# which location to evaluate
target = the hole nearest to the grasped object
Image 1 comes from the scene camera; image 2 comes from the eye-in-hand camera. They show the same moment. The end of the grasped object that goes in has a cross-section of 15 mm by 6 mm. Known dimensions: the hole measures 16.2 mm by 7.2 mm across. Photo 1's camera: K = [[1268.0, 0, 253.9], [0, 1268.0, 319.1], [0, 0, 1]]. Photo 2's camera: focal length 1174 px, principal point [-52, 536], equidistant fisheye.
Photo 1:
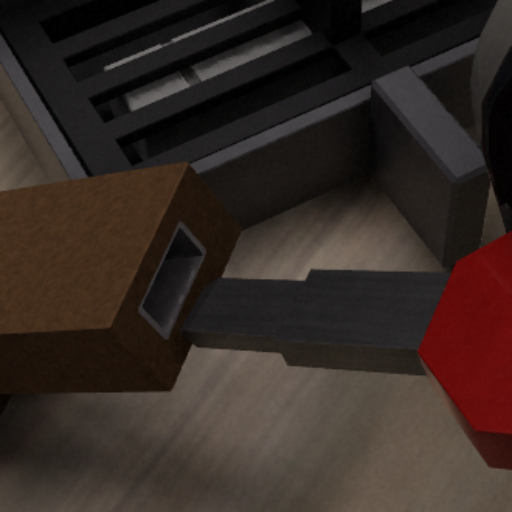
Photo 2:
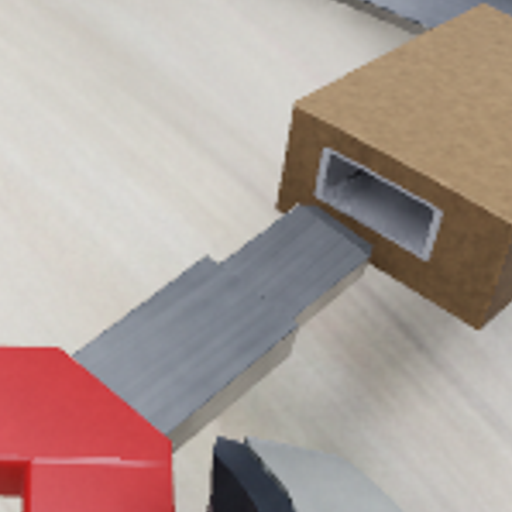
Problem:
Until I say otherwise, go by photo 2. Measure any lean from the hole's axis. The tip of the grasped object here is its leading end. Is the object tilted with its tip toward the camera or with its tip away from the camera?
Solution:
It's tilted 7° with its tip toward the camera.
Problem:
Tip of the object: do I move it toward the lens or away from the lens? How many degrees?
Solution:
Away from the lens, 7°
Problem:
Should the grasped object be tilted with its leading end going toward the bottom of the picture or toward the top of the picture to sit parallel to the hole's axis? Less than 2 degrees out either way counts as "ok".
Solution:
down
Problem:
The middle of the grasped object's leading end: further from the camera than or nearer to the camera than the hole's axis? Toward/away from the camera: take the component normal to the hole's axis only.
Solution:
further
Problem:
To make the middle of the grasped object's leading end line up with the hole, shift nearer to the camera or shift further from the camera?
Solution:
nearer
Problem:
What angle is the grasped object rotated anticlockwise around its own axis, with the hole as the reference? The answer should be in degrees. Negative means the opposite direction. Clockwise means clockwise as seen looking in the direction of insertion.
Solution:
-7
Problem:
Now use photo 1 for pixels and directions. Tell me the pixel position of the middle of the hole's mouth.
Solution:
[173, 279]
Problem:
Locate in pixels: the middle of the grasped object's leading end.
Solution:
[193, 311]
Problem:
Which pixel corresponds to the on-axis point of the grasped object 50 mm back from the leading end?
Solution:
[486, 326]
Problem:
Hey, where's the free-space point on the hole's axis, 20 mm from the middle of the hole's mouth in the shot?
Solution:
[273, 271]
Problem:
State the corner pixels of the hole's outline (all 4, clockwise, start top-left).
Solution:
[179, 226], [203, 254], [167, 333], [141, 306]
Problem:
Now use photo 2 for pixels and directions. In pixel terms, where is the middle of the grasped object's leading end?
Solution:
[343, 229]
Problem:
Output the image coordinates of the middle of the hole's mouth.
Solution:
[376, 203]
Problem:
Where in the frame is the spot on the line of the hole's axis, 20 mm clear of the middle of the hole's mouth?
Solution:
[286, 264]
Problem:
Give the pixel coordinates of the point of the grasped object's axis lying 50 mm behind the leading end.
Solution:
[71, 444]
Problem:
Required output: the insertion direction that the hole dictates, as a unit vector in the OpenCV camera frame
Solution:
[0.75, -0.54, 0.39]
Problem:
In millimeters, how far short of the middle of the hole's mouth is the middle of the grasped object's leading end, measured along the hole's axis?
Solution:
2 mm
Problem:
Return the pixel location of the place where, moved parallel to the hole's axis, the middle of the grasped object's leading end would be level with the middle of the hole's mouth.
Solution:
[351, 223]
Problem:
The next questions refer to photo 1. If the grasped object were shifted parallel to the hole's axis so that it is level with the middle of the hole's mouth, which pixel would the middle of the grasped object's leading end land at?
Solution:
[184, 312]
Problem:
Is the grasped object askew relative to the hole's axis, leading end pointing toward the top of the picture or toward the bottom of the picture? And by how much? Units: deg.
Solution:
up, 5 degrees
